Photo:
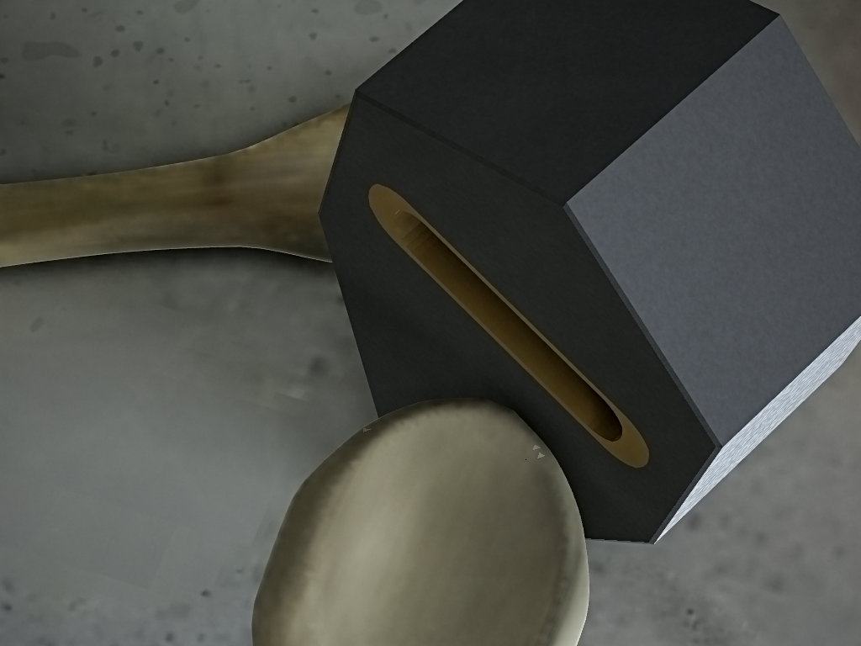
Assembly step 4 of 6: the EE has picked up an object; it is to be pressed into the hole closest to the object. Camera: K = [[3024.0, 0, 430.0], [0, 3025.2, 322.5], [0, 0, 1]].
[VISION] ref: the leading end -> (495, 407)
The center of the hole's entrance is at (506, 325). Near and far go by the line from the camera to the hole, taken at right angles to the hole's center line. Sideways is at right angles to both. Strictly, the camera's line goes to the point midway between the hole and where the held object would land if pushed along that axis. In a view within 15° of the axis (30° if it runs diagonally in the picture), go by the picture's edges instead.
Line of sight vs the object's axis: 59 deg
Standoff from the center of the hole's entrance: 0.003 m
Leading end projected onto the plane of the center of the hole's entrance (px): (507, 396)
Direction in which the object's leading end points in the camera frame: [0.31, -0.78, 0.54]
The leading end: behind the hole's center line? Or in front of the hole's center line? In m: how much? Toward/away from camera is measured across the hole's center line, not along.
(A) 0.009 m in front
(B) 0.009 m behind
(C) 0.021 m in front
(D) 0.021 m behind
D
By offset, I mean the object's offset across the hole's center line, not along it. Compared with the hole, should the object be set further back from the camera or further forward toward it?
Further forward
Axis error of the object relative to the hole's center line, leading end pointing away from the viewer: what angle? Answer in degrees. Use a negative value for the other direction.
13
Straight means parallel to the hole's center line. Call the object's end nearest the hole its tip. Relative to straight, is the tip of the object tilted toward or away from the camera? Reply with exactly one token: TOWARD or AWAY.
AWAY
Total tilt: 26 deg
